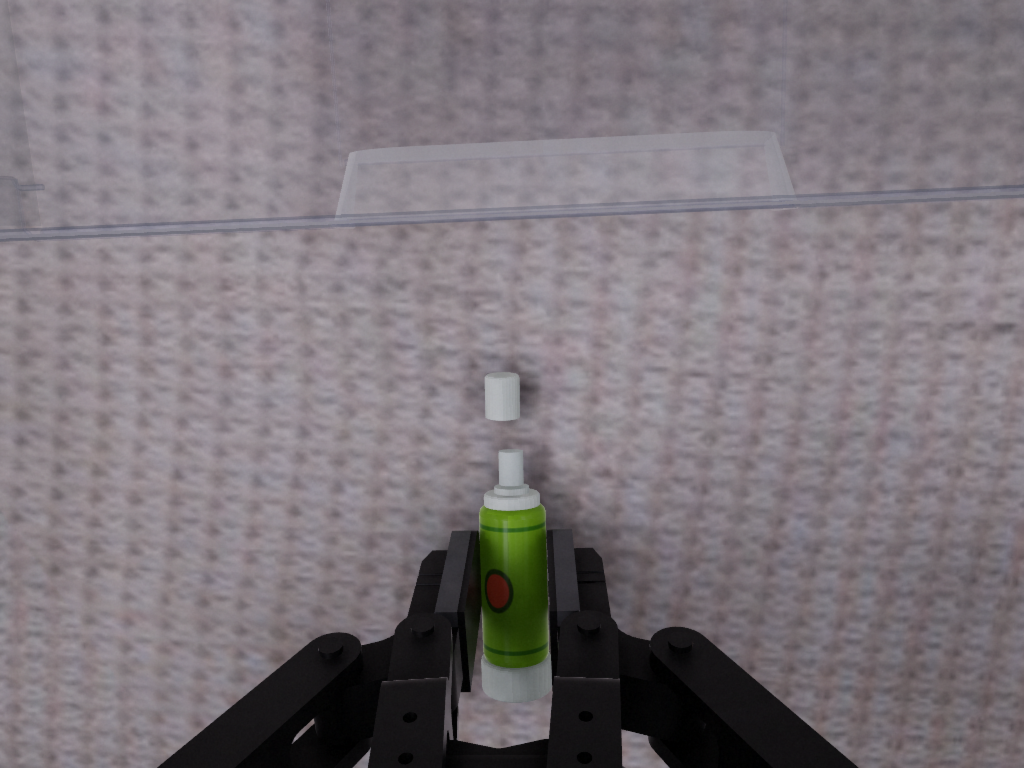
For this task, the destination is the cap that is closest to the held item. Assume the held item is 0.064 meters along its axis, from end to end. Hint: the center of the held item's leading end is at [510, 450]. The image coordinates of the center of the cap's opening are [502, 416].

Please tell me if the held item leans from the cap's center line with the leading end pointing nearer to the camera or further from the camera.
further
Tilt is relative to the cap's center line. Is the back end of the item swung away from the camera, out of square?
No
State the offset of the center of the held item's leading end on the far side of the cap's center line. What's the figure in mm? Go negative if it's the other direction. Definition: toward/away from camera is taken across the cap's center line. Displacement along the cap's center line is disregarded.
-4.8
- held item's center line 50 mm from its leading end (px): [516, 637]
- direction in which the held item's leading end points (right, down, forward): [-0.03, -1.00, -0.07]
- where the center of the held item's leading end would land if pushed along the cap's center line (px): [510, 420]
